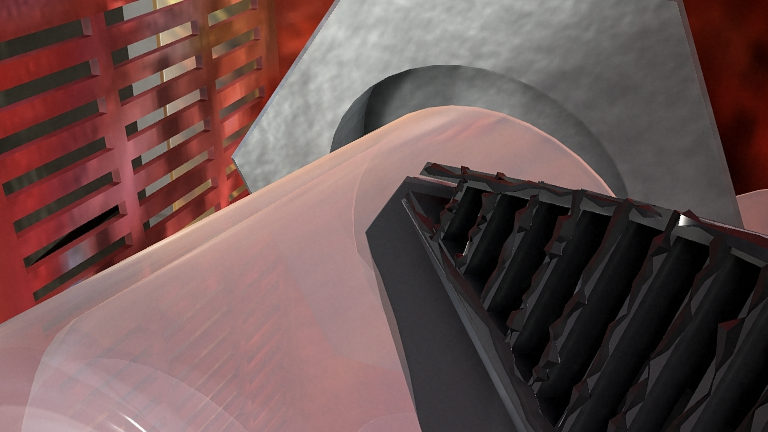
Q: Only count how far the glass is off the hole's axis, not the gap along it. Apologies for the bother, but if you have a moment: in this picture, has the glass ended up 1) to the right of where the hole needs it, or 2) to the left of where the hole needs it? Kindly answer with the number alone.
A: 1
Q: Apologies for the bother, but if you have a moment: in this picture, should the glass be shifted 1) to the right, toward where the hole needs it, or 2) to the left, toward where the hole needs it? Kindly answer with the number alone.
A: 2
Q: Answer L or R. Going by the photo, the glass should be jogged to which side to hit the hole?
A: L
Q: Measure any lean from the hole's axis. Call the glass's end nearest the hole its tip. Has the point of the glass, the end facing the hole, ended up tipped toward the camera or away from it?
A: Away from it
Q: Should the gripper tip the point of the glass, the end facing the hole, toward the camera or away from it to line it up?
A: Toward the camera
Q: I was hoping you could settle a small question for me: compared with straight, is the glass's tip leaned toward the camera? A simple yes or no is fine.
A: No
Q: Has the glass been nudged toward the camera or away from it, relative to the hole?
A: Away from it
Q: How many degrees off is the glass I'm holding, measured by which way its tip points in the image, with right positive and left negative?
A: 15°
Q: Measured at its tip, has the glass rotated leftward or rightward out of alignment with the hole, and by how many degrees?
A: Rightward, 15°
